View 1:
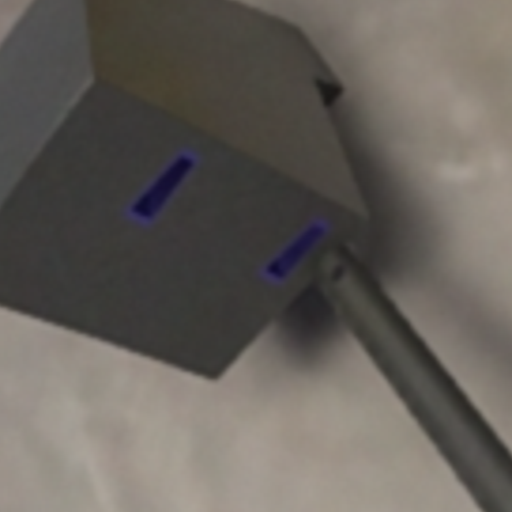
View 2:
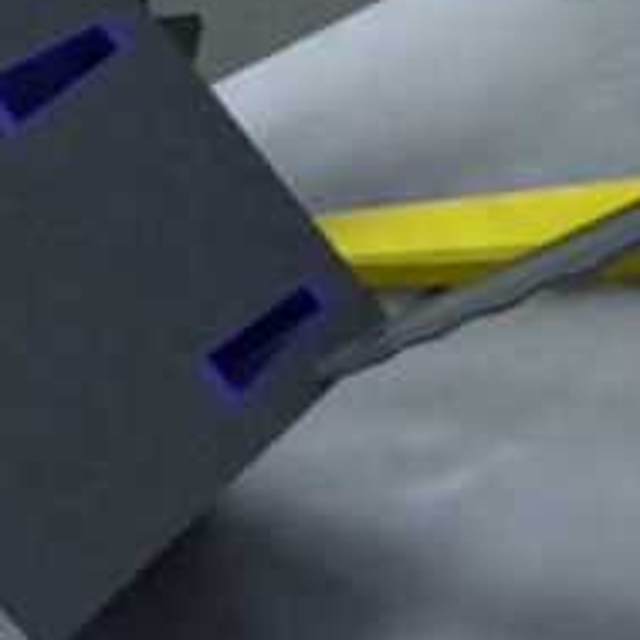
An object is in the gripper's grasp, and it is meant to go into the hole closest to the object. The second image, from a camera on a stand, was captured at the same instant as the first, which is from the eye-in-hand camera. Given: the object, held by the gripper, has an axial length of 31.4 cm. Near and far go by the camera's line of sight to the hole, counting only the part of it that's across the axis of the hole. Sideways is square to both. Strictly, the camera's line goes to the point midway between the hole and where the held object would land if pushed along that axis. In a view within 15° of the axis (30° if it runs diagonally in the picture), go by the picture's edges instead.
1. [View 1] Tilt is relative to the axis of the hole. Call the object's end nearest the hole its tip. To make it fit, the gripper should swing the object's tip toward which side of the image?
Right
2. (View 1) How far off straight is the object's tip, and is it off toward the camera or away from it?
3°, away from the camera
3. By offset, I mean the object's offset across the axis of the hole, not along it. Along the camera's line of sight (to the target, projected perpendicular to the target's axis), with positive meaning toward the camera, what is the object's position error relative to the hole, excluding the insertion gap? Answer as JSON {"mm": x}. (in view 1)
{"mm": -3}
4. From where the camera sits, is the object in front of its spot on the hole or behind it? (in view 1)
behind
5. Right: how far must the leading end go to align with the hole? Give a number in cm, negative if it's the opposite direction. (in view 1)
-0.5
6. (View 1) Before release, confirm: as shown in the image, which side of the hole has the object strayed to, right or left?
Right
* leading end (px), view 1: (325,256)
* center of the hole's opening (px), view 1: (297,251)
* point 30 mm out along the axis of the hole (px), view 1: (331,352)
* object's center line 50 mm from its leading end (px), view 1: (436,402)
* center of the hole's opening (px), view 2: (271,338)
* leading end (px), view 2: (322,366)
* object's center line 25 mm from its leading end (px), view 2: (543,265)
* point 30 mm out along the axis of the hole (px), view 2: (481,210)
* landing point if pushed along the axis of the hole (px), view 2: (319,368)
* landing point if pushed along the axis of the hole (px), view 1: (324,254)
